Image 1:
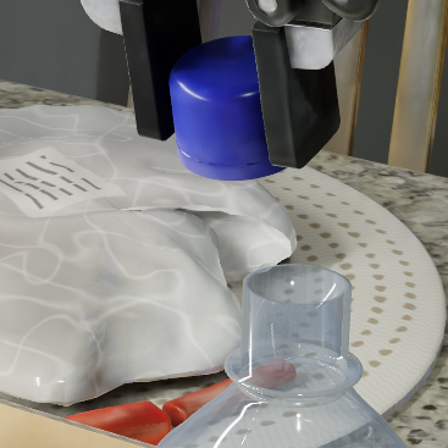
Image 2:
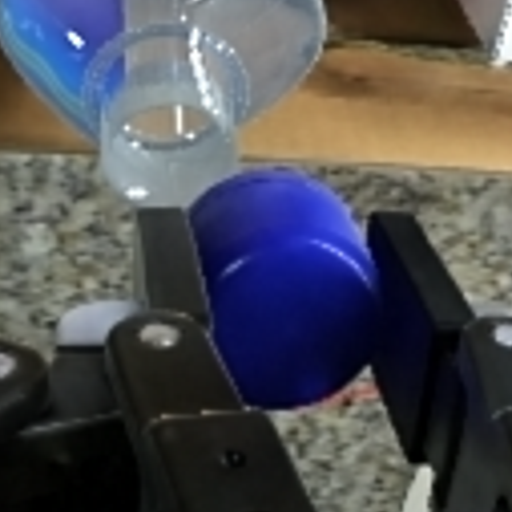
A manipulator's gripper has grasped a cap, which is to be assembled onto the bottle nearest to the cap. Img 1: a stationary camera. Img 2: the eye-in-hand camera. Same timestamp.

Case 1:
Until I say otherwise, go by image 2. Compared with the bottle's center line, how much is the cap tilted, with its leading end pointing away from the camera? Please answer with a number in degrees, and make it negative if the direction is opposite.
12
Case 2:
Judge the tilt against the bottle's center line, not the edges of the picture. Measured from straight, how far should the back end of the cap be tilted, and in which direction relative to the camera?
12°, away from the camera
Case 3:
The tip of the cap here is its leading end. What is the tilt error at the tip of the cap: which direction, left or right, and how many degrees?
Left, 4°
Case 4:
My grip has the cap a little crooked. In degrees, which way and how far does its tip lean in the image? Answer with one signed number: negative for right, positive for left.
4°
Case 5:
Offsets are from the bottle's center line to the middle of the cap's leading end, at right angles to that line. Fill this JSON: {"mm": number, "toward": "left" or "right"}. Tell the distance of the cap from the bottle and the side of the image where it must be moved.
{"mm": 13.7, "toward": "left"}
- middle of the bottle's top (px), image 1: (297, 284)
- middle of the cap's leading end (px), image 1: (244, 146)
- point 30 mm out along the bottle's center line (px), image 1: (302, 162)
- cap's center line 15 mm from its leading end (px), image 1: (237, 89)
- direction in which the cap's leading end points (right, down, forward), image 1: [0.10, 0.84, 0.53]
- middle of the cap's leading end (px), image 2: (264, 259)
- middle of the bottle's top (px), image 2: (170, 157)
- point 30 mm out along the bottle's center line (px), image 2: (177, 266)
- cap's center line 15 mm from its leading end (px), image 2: (280, 306)
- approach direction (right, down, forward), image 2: [0.03, -0.71, 0.71]
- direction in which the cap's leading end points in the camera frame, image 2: [-0.01, -0.53, 0.85]
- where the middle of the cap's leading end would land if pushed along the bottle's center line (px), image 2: (245, 143)
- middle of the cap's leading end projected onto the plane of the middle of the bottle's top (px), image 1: (239, 277)
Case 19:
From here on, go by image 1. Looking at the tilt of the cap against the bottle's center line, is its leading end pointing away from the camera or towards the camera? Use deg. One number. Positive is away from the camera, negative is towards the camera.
10
